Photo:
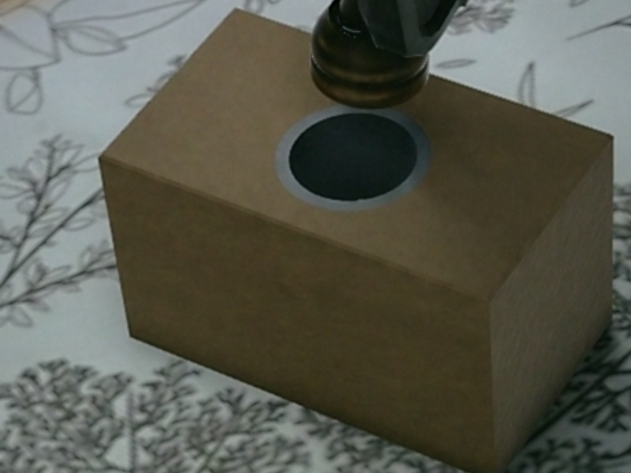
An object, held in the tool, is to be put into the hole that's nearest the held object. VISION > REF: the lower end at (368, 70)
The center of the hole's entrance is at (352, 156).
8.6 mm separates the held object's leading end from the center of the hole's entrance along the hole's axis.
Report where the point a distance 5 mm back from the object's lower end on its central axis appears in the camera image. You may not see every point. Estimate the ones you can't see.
(370, 42)
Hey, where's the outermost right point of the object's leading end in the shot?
(428, 69)
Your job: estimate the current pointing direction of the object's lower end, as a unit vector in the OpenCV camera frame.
[-0.02, 0.68, 0.74]
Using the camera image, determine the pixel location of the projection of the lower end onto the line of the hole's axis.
(348, 109)
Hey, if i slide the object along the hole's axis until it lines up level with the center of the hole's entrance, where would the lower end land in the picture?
(372, 117)
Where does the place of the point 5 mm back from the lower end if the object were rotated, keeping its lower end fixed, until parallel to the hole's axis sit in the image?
(366, 42)
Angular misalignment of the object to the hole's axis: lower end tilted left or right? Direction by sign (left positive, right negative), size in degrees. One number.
5.0
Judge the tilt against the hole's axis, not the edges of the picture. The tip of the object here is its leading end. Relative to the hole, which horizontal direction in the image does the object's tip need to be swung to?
Right
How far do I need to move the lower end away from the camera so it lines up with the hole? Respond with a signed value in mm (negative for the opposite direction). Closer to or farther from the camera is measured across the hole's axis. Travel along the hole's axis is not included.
-7
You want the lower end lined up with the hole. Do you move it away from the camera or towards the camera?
towards
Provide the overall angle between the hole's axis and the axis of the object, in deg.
5.1°
